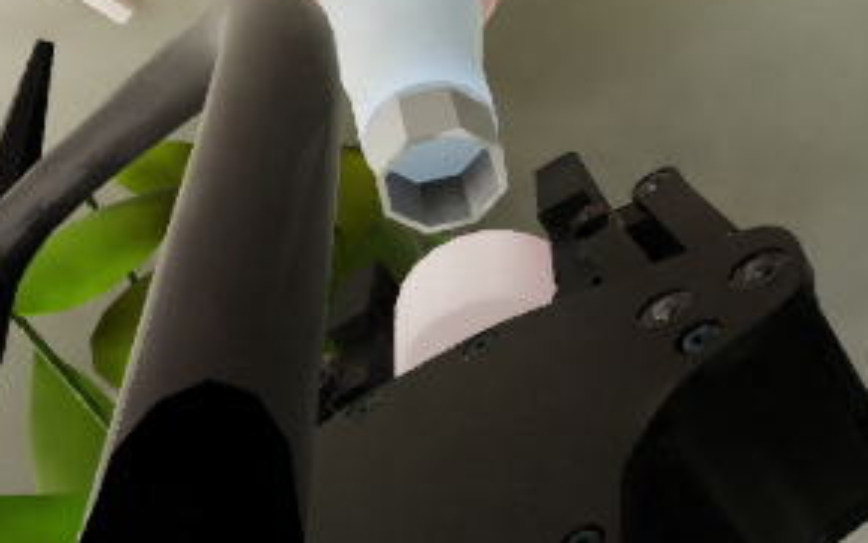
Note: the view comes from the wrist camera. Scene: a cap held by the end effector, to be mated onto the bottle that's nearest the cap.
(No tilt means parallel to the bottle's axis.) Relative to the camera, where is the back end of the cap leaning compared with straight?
Toward the camera
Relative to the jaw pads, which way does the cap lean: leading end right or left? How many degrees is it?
Can't tell exactly from this view: probably between 19 degrees left and 35 degrees right. I'd look again from closer, or from another side.
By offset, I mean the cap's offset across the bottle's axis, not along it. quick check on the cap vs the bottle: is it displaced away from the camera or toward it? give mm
toward the camera, 4.7 mm
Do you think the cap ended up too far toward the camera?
Yes
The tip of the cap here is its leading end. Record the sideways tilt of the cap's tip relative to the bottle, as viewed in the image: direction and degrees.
Right, 5°
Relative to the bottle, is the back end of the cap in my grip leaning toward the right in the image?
No
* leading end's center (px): [494, 314]
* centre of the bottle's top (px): [443, 182]
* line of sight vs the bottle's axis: 42 degrees
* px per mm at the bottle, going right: 5.6
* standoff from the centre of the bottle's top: 37.3 mm
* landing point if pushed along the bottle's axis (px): [451, 159]
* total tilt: 14 degrees
